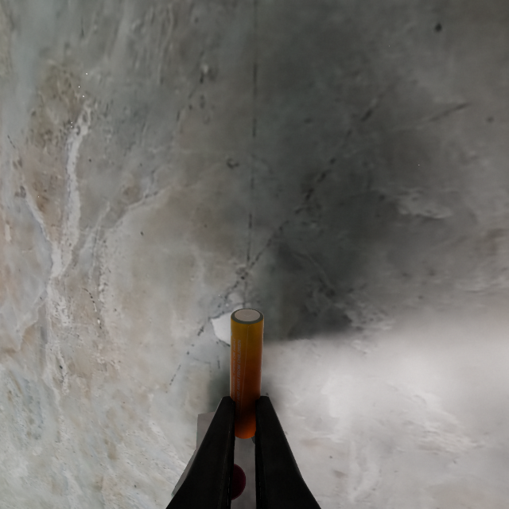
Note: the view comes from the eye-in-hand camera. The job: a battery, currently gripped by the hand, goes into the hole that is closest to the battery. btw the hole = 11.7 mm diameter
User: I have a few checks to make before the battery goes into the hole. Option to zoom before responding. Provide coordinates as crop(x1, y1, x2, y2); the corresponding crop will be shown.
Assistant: crop(130, 289, 350, 509)
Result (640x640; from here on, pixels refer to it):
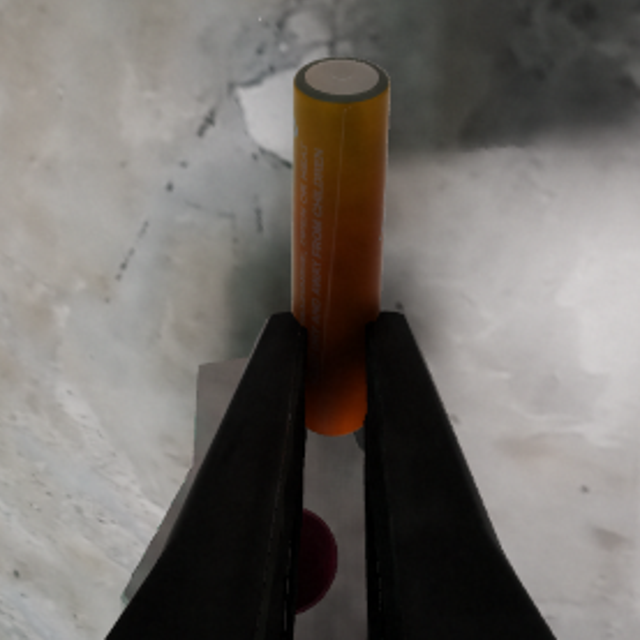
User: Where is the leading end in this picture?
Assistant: (333, 408)
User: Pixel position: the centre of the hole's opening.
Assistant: (286, 558)
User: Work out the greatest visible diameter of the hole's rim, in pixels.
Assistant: 103 px
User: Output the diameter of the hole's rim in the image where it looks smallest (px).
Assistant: 94 px
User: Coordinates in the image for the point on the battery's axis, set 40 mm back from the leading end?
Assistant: (341, 111)
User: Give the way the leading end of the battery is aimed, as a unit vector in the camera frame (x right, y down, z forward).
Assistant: [-0.03, 0.96, 0.27]
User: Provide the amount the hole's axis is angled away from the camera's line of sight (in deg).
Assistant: 35 deg
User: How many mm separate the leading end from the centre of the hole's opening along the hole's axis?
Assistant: 19.7 mm
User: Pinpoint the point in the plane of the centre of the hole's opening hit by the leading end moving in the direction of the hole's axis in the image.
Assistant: (329, 530)
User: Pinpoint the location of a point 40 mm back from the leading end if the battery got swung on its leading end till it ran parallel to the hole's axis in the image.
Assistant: (343, 112)
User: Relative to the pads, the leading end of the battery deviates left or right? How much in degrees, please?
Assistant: Left, 1 deg
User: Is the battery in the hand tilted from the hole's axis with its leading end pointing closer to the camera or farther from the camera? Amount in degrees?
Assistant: Closer, 1 deg
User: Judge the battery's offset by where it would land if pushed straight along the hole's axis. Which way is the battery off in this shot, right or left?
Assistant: It's off to the right.
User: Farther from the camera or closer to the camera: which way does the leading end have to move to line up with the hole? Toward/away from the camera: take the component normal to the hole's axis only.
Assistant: Closer
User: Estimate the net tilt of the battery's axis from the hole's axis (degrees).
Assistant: 1 deg
